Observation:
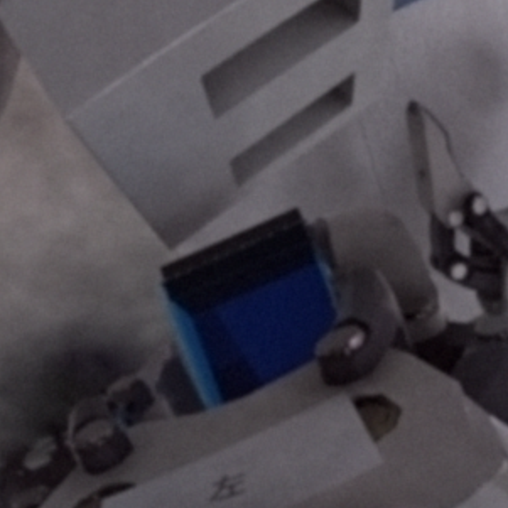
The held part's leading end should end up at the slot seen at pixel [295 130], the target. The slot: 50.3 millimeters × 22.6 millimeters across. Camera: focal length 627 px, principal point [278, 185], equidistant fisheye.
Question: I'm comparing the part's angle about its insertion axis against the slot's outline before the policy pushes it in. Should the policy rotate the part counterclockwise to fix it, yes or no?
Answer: No.
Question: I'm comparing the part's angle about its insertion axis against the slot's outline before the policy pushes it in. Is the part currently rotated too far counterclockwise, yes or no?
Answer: Yes.
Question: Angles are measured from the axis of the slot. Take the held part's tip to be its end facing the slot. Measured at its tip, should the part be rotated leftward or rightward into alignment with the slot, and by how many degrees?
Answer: Leftward, 14°
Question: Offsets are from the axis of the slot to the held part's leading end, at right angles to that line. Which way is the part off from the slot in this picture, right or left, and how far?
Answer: Left, 38.6 mm
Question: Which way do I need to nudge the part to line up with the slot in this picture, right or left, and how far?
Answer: Right, 38.6 mm
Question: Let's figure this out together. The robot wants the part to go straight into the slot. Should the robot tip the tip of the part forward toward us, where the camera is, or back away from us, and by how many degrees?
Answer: Forward toward us, 13 degrees.
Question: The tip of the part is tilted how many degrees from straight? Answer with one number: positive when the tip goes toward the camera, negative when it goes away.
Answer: -13°
